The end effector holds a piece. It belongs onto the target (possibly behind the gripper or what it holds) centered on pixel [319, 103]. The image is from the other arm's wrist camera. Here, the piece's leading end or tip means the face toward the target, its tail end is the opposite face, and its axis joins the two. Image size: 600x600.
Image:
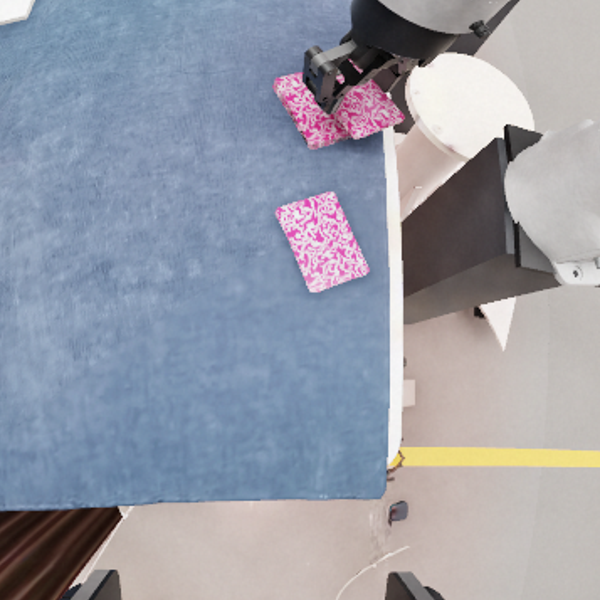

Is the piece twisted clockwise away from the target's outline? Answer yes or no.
No

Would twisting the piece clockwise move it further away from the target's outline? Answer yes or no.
No

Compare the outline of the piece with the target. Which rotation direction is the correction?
Clockwise

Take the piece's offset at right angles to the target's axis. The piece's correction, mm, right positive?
-27 mm

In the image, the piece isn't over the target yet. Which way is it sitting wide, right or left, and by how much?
Right, 27 mm

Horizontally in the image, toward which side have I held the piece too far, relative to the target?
The right.
